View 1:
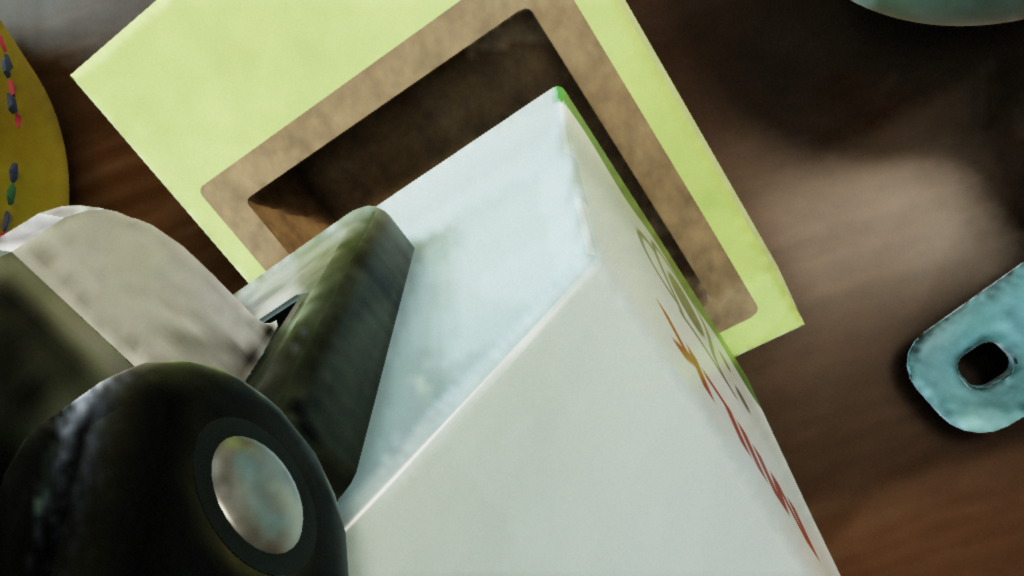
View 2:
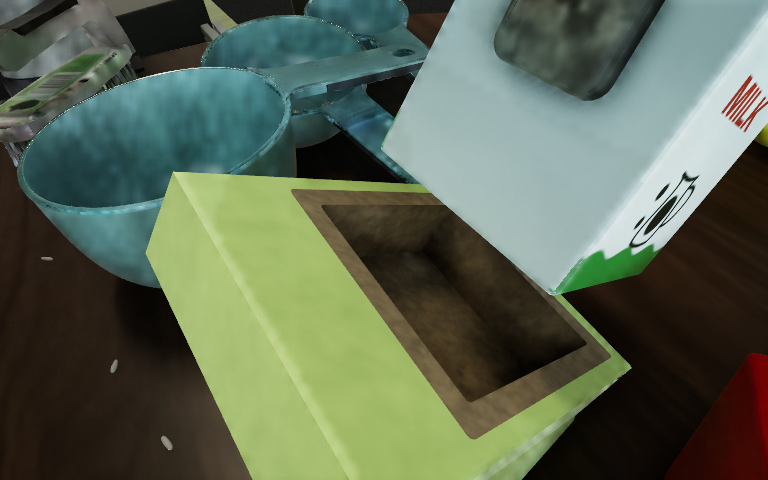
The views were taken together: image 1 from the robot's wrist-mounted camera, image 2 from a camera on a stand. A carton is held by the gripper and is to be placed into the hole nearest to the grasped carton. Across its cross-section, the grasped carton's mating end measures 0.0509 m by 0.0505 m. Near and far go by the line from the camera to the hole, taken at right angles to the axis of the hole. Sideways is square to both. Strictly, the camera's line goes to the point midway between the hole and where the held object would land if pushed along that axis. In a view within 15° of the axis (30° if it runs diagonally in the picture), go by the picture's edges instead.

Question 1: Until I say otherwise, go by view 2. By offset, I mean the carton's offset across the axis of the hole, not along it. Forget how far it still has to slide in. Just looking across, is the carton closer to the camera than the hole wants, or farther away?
farther away

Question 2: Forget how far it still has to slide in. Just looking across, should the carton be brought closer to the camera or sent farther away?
closer

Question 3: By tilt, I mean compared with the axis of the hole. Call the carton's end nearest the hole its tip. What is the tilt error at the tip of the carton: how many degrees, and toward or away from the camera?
4° toward the camera

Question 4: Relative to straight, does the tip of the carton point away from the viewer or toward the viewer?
toward

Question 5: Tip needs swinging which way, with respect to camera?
Away from the camera.

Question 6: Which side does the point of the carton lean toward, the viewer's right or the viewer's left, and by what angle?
The viewer's right, 5°
